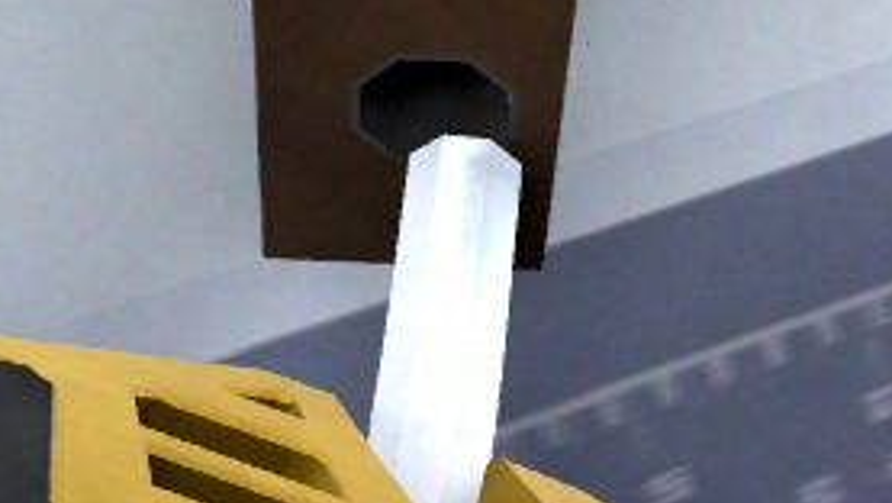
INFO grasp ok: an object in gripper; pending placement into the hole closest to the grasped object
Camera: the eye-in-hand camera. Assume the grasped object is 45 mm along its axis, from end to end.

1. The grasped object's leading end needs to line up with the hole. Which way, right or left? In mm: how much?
2.4 mm left
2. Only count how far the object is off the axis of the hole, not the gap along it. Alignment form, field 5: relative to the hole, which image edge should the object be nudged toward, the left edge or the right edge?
Left edge
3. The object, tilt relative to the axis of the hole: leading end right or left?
right
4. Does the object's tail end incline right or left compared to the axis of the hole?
left
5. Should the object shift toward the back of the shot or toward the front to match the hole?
Toward the front
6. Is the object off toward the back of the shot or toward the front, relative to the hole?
Toward the back
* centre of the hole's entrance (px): (433, 111)
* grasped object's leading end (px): (465, 173)
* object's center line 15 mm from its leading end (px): (436, 343)
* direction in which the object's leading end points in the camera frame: [0.21, -0.78, 0.59]
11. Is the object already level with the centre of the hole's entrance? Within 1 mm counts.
no
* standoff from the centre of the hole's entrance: 4.1 mm
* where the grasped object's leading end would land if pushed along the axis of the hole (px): (466, 130)
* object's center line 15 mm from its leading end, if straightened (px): (461, 345)
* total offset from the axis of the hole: 3.0 mm
